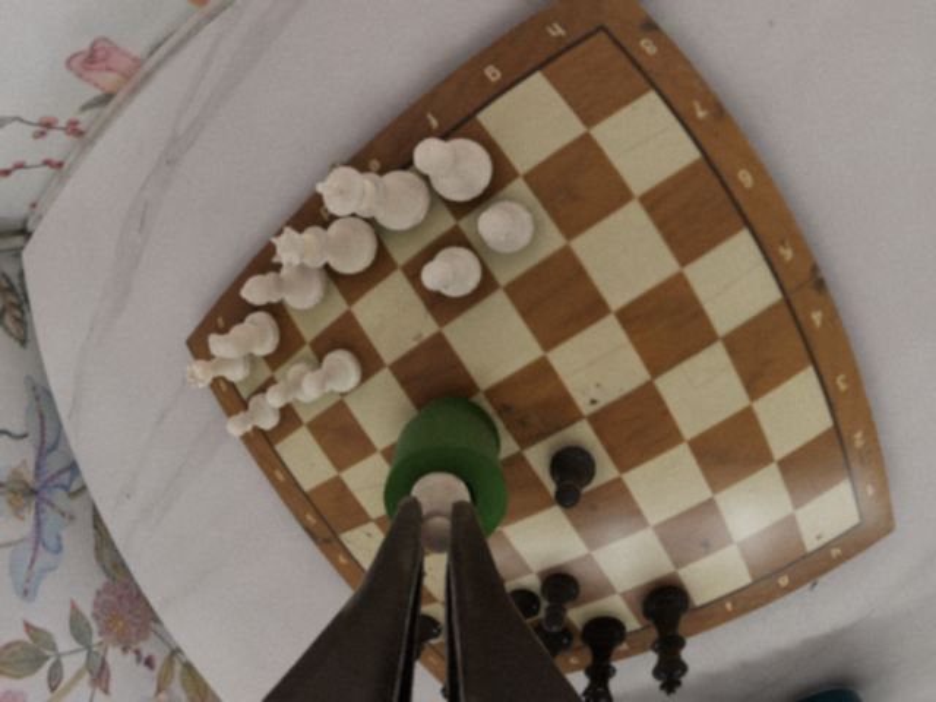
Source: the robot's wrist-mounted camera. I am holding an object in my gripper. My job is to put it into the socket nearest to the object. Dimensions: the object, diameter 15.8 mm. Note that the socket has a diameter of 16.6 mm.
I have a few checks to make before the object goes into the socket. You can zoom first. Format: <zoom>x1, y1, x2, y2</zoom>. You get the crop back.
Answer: <zoom>380, 440, 530, 590</zoom>
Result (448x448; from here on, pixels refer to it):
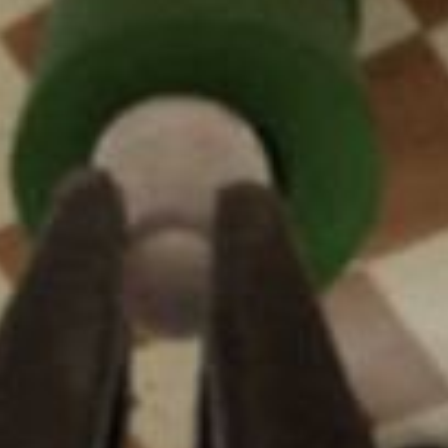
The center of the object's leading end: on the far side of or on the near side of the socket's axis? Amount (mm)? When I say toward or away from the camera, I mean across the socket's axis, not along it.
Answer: Near side, 2 mm
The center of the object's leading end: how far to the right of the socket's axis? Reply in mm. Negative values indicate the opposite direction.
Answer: -2
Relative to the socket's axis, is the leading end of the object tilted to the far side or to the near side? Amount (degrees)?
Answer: Far side, 4°
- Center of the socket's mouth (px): [197, 186]
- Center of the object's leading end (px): [180, 175]
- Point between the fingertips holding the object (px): [178, 221]
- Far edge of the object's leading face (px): [179, 252]
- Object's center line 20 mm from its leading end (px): [174, 289]
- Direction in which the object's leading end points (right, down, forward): [-0.04, -0.12, 0.99]
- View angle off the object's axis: 26°
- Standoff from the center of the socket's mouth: 1 mm
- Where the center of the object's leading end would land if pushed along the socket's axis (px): [180, 169]
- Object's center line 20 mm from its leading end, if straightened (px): [176, 303]
